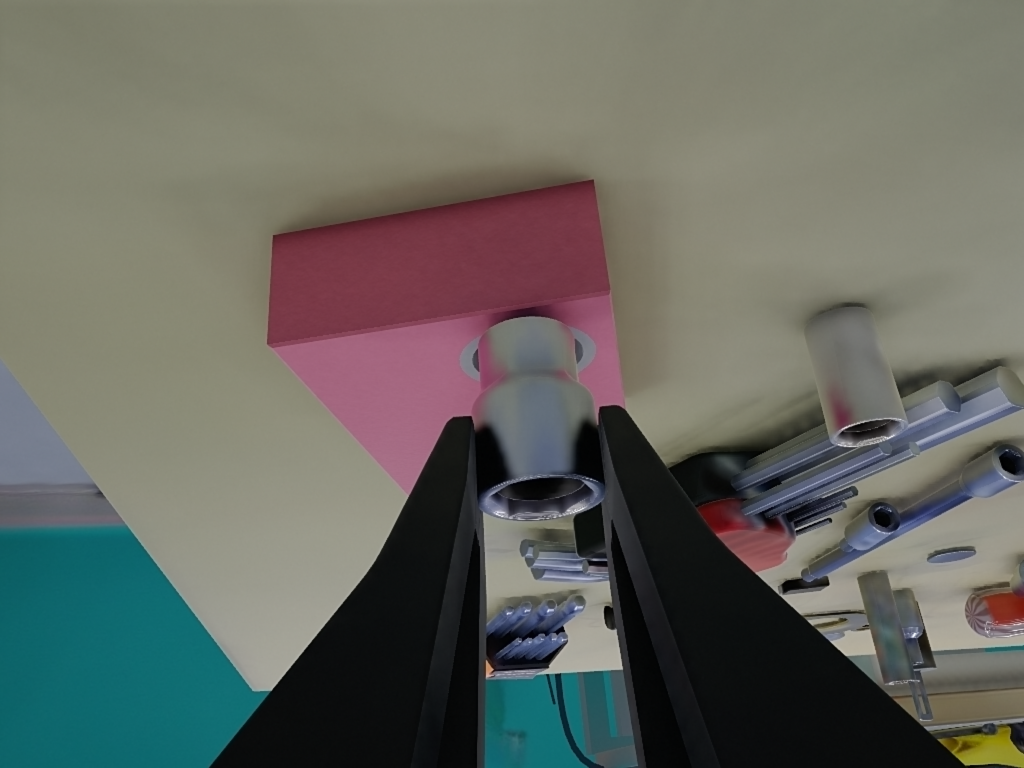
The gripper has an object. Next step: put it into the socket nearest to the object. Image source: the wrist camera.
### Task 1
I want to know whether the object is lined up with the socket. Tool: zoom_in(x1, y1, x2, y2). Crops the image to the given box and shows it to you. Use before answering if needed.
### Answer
zoom_in(320, 170, 710, 560)
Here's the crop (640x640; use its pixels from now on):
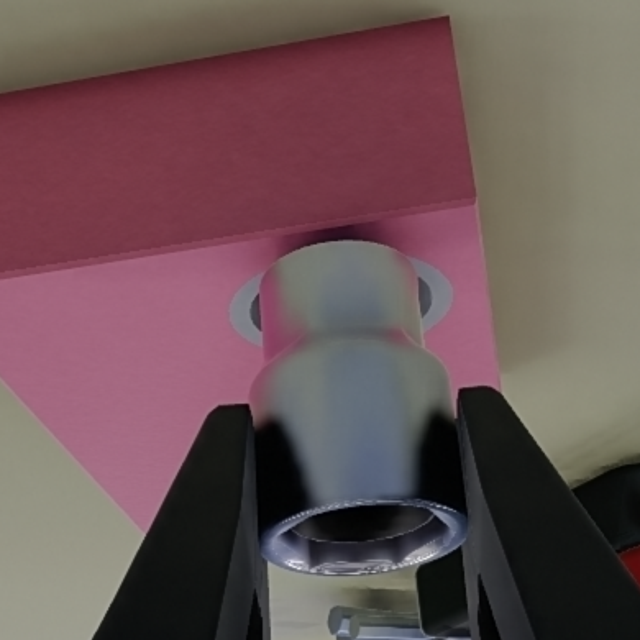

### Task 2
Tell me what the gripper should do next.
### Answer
Tilt the object's back end 2° away from the camera, pivoting on its leading end. Shift the object 12 mm away from the camera. Then slide it straight in.

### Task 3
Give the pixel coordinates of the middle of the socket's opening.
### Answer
[341, 307]

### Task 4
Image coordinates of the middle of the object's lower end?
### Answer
[337, 282]

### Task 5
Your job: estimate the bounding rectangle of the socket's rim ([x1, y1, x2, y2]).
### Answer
[250, 261, 432, 348]

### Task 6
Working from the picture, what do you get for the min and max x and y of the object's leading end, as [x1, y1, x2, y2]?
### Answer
[258, 239, 416, 321]

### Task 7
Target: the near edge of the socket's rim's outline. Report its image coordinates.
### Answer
[336, 262]

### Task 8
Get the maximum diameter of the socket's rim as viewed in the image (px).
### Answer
183 px

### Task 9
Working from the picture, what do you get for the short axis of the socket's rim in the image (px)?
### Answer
85 px

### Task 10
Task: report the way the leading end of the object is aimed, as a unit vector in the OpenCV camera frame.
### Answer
[-0.08, -0.88, 0.47]

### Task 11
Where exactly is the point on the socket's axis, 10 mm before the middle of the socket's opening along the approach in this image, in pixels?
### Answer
[350, 399]

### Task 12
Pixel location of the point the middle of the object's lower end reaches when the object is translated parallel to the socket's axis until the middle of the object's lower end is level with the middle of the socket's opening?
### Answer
[334, 247]

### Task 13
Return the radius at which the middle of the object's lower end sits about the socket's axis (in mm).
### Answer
12 mm
